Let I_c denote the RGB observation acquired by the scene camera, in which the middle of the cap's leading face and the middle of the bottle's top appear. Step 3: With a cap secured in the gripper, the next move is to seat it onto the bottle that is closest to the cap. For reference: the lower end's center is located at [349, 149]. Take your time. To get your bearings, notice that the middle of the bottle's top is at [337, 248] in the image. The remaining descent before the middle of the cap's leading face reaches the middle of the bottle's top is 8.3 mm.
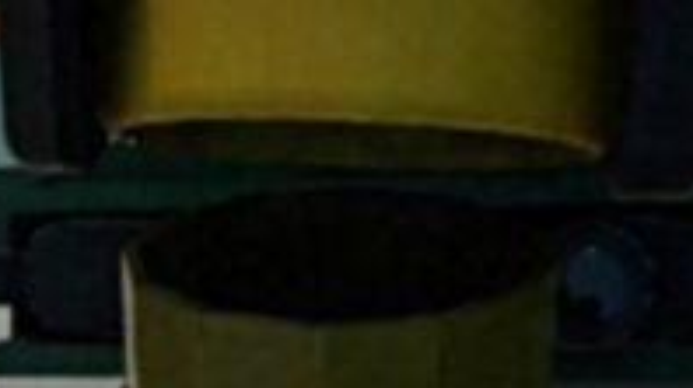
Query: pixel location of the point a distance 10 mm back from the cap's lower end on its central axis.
[358, 17]
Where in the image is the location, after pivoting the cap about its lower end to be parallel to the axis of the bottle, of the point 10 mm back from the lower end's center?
[354, 18]
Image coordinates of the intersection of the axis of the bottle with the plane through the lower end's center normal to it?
[340, 147]
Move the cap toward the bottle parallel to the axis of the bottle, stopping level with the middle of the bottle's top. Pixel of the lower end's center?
[345, 250]
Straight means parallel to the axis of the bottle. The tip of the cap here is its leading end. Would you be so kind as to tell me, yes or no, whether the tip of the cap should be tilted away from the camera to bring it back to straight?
Yes
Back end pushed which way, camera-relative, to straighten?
Toward the camera.
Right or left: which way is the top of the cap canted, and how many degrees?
Right, 2.0 degrees
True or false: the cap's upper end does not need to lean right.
true
